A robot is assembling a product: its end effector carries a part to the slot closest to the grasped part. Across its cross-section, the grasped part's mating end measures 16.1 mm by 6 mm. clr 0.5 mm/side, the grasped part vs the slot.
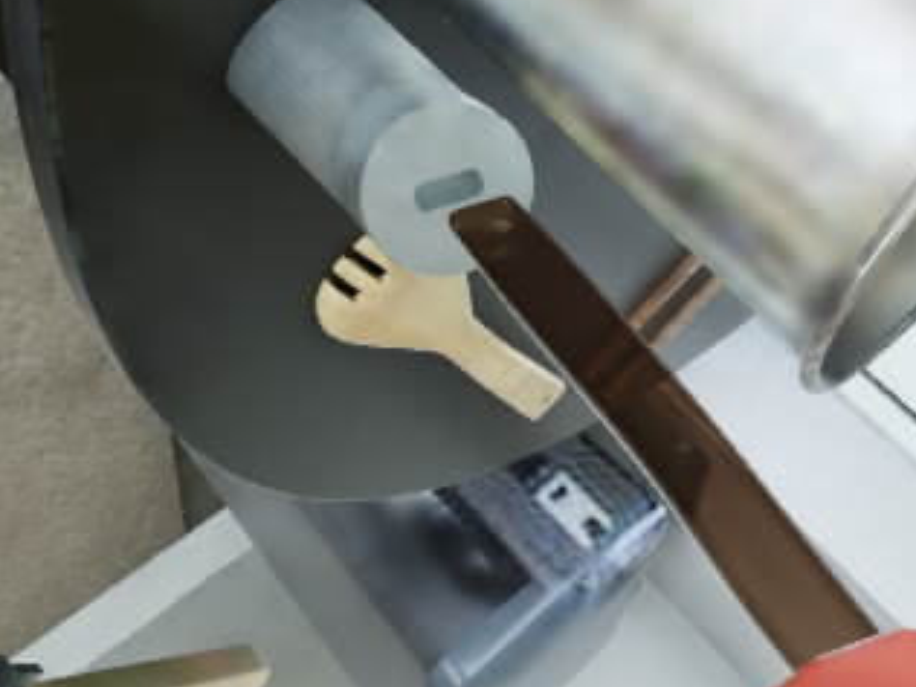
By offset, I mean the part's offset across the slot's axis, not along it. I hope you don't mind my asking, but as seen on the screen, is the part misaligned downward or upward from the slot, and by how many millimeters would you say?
Downward, 2.5 mm
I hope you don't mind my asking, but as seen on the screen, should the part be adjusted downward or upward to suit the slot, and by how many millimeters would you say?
Upward, 2.5 mm
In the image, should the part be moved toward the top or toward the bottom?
Top
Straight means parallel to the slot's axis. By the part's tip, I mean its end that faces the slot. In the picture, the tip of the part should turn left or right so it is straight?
left
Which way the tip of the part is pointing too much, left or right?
It points too much to the right.
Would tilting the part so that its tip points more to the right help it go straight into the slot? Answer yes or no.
no
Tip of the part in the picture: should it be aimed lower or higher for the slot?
lower
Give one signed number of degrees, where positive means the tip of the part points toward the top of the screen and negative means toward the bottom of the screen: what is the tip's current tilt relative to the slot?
2
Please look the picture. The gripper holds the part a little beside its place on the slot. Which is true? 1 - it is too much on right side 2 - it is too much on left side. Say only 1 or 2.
1
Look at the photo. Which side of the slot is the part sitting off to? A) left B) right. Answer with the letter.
B
